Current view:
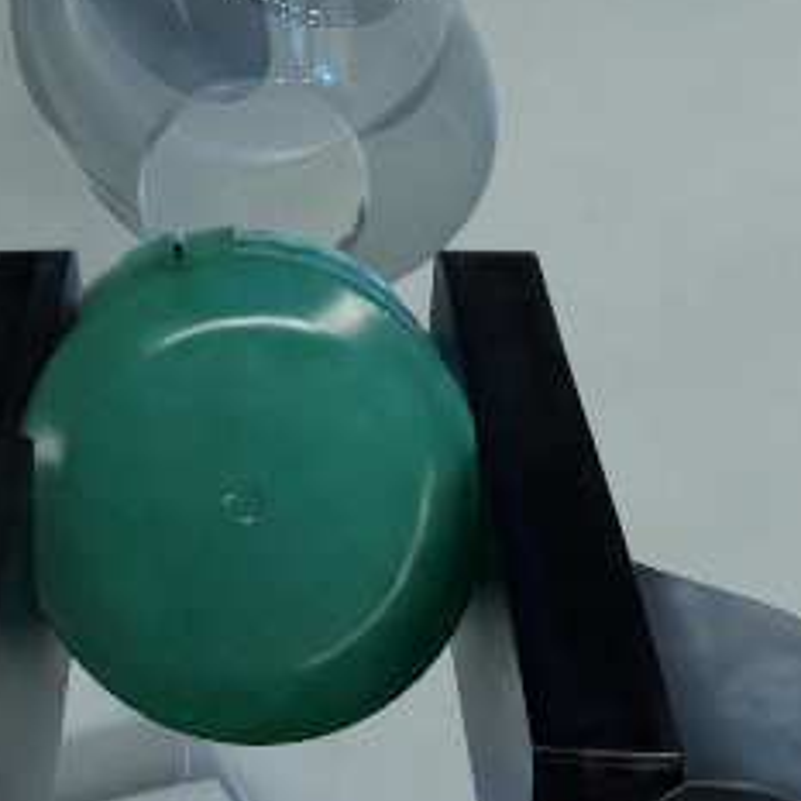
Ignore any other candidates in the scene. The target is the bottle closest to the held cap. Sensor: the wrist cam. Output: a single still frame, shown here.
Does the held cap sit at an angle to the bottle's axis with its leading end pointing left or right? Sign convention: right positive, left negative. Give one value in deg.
1
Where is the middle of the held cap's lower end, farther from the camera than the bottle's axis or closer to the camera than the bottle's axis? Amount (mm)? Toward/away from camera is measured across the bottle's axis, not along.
0.1 mm farther
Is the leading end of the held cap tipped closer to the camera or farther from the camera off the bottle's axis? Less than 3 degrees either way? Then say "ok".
Farther
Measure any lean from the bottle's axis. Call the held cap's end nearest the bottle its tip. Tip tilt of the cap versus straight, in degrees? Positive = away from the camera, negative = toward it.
+28°
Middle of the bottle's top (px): (252, 178)
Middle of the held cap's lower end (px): (251, 426)
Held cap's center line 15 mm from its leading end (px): (247, 474)
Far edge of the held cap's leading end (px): (247, 632)
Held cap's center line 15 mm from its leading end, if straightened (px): (250, 581)
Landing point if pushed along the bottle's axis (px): (254, 179)
